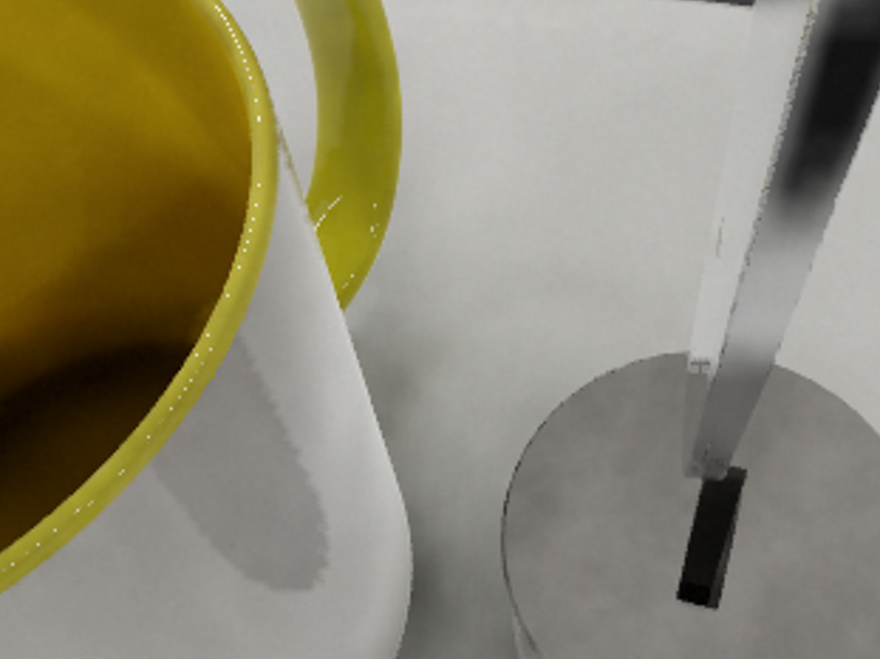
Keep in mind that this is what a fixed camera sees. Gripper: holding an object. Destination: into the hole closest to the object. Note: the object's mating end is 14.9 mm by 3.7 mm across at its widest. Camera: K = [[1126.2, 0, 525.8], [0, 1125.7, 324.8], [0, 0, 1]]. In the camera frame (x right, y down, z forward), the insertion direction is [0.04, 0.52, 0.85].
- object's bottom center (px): [701, 429]
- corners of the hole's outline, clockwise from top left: [706, 459], [748, 469], [718, 610], [674, 599]
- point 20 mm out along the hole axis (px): [734, 449]
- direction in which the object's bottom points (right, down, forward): [0.06, 0.40, 0.91]
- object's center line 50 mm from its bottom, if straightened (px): [781, 35]
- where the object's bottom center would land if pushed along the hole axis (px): [689, 489]
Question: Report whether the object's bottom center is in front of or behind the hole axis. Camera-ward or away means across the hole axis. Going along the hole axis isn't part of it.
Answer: behind
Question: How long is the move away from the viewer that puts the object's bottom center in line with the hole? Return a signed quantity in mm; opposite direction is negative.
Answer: -3.9
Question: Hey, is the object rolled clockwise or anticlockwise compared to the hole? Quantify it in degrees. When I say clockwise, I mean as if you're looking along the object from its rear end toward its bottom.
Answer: anticlockwise, 11°
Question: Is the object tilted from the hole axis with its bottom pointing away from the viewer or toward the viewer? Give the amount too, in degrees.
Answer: away, 7°
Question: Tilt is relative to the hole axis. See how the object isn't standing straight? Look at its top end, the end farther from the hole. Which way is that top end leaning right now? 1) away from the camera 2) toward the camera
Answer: 2
